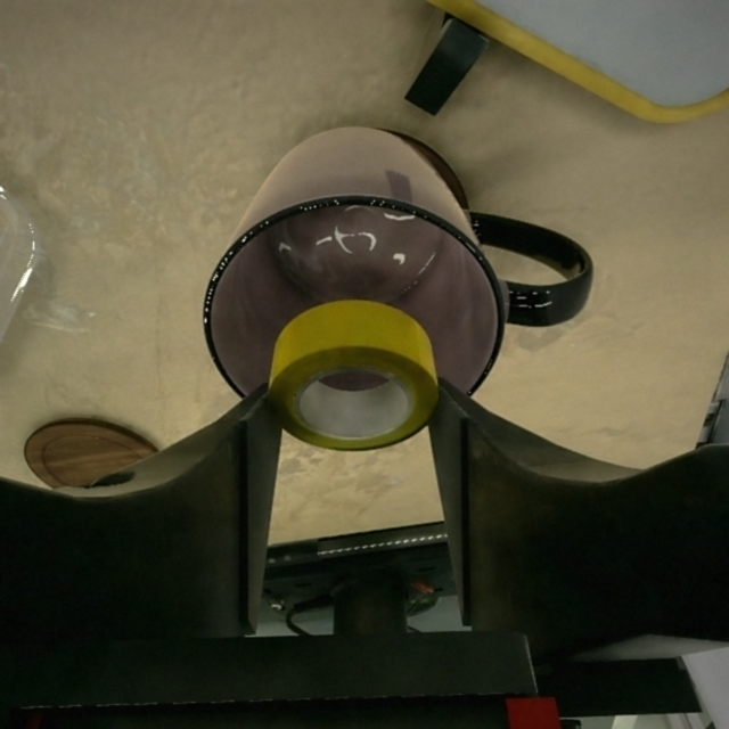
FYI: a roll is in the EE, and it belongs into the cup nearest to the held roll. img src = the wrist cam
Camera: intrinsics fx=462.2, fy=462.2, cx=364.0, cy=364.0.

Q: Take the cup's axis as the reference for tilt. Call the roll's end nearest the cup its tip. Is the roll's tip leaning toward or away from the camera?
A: It's leaning toward the camera.
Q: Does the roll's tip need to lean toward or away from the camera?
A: It needs to lean away from the camera.
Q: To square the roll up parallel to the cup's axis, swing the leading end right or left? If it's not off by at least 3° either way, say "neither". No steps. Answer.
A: neither
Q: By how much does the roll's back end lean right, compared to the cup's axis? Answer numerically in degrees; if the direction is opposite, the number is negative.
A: 0.6
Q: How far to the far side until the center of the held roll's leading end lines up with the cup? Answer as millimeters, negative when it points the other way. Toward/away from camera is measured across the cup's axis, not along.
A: -3.5
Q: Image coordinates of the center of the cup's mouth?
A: [355, 341]
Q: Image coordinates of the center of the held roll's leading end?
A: [353, 360]
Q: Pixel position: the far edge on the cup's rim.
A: [354, 435]
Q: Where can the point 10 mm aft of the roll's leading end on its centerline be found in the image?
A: [353, 385]
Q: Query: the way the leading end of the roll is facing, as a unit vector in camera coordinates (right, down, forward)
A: [-0.02, -0.74, 0.68]
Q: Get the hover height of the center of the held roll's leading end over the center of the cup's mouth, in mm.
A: 4.7
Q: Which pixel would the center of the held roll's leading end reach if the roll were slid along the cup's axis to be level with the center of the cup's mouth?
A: [353, 350]
